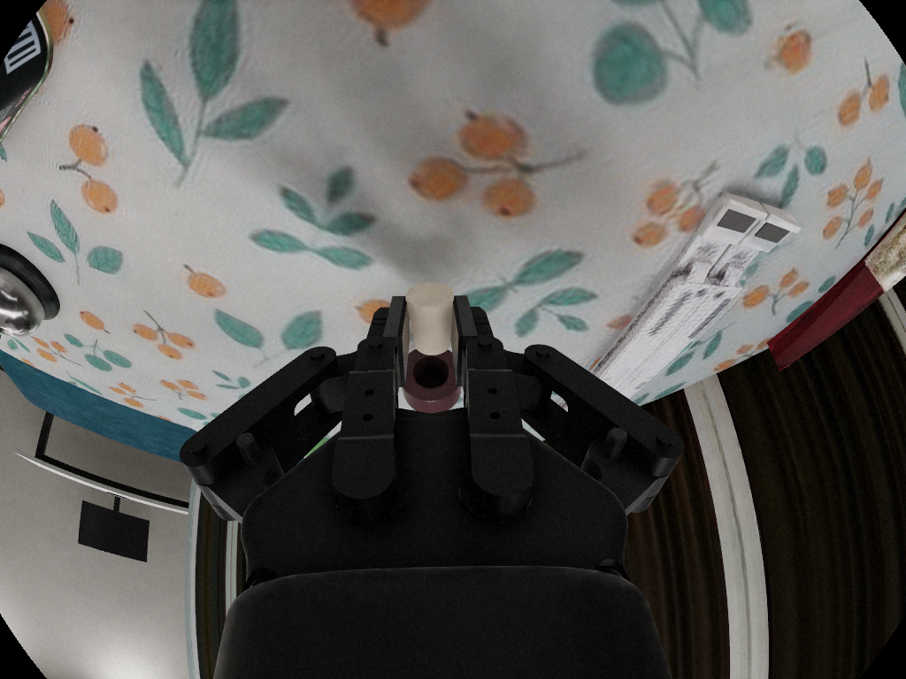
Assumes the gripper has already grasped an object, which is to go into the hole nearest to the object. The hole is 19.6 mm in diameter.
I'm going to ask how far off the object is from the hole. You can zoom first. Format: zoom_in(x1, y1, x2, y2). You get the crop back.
zoom_in(320, 280, 480, 440)
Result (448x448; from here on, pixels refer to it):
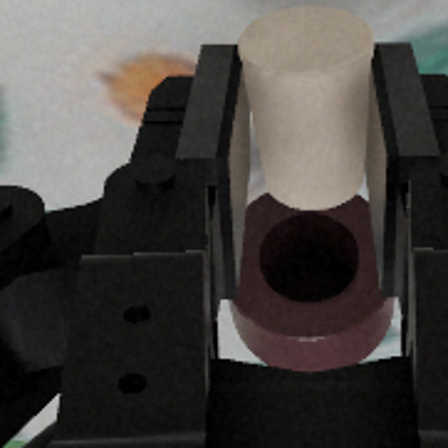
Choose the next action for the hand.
Tilt the object's back end 21° closer to the camera, pivoting on its leading end. Move the object 1.9 mm left and 4.5 mm farther from the camera. Then guide it straight in.
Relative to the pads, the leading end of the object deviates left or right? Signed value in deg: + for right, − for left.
3
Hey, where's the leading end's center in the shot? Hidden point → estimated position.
(314, 180)
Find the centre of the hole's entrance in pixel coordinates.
(309, 257)
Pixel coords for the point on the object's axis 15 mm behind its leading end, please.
(309, 103)
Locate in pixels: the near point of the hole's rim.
(312, 302)
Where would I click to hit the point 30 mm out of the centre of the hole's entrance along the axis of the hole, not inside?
(303, 176)
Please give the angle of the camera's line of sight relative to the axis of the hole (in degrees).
27
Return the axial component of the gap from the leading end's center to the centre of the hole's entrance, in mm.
35.9
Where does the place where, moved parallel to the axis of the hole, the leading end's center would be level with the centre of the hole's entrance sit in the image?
(320, 277)
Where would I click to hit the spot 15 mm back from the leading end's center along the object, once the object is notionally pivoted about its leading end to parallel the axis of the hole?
(312, 128)
